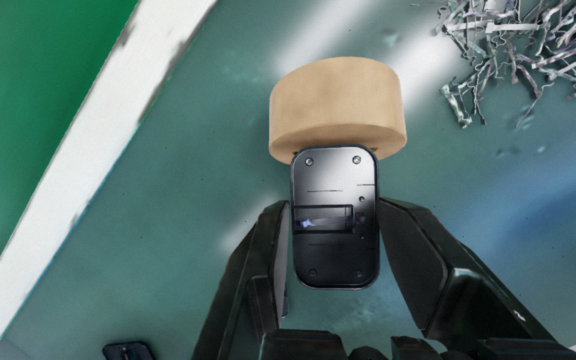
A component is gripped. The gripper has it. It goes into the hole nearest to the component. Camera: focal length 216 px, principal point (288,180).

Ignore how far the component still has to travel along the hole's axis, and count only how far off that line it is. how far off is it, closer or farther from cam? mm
closer, 16.2 mm

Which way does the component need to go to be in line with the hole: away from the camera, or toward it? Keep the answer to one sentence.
It needs to go away from the camera.

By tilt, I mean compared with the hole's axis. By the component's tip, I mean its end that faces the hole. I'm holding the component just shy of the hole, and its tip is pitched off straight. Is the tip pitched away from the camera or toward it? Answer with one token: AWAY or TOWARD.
TOWARD

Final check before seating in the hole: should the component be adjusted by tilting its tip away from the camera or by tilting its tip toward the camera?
It should be adjusted by tilting its tip 16° away from the camera.
